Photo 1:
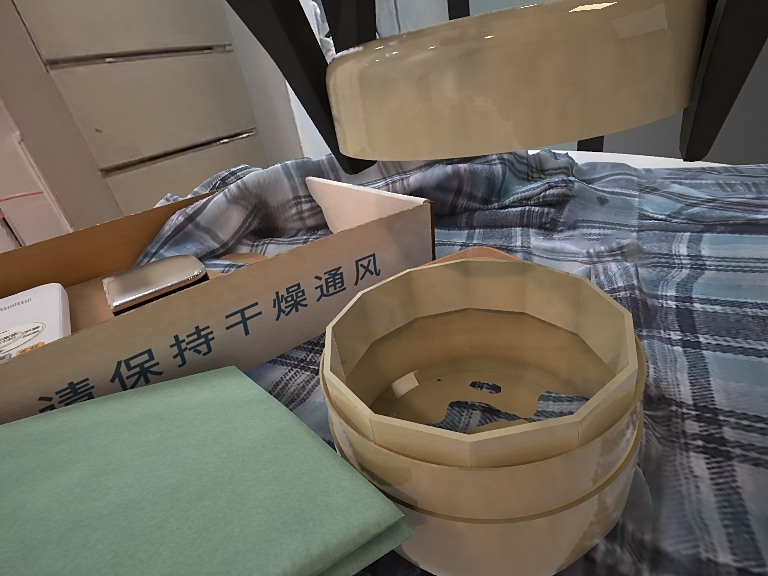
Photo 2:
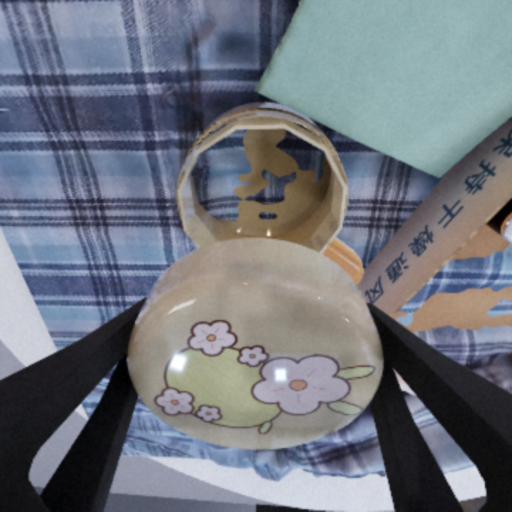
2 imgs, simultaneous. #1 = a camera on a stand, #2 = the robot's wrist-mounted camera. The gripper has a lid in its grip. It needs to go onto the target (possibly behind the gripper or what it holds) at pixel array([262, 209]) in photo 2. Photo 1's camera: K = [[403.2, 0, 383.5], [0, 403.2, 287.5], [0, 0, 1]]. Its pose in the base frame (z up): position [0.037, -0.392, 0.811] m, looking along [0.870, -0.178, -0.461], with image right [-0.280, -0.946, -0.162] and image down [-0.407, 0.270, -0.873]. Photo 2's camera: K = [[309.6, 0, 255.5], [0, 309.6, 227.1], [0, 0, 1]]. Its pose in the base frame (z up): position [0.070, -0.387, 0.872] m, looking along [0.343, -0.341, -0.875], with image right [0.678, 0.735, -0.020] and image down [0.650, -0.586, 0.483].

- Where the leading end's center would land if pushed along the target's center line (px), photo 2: (257, 264)
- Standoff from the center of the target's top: 39.6 mm
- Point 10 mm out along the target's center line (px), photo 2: (262, 221)
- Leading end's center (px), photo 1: (494, 119)
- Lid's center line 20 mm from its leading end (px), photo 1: (491, 19)
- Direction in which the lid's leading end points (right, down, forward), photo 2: [0.02, -0.47, 0.88]
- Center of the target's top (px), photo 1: (466, 321)
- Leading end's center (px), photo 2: (255, 333)
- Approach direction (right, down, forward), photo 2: [0.02, -0.48, 0.88]
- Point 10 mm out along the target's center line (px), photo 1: (463, 283)
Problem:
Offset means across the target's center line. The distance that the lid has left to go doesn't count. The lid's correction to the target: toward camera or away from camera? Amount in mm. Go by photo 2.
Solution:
Toward camera, 27.3 mm.
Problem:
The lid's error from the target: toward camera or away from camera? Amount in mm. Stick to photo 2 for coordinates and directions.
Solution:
Away from camera, 27.3 mm.
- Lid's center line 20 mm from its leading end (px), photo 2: (254, 388)
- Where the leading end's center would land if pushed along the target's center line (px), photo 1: (499, 269)
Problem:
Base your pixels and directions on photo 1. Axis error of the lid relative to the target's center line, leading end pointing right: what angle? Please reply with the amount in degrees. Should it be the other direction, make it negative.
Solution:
0
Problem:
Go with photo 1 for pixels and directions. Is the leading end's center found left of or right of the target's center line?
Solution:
Right
